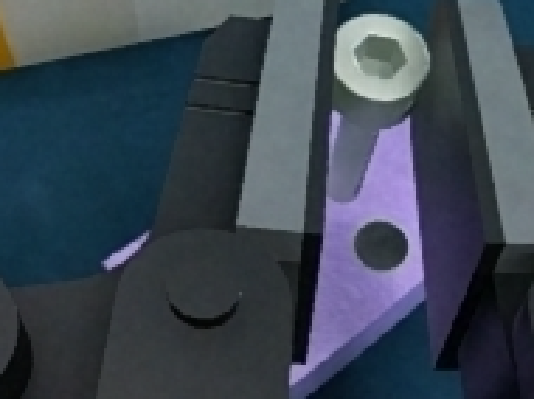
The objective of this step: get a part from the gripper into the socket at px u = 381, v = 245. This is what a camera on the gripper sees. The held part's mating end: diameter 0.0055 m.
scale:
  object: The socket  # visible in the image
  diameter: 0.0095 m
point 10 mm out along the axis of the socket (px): [390, 224]
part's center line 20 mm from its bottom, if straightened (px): [357, 127]
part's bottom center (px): [342, 188]
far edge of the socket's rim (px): [388, 221]
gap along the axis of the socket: 0.014 m
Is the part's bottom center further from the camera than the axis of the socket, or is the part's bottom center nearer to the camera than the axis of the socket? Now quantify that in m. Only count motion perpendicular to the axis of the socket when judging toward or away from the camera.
further, 0.002 m
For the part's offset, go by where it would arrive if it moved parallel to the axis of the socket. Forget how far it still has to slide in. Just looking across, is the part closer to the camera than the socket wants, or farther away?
farther away
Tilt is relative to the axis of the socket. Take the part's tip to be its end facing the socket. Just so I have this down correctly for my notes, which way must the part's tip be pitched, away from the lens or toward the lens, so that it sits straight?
Toward
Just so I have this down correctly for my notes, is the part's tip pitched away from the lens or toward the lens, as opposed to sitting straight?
Away
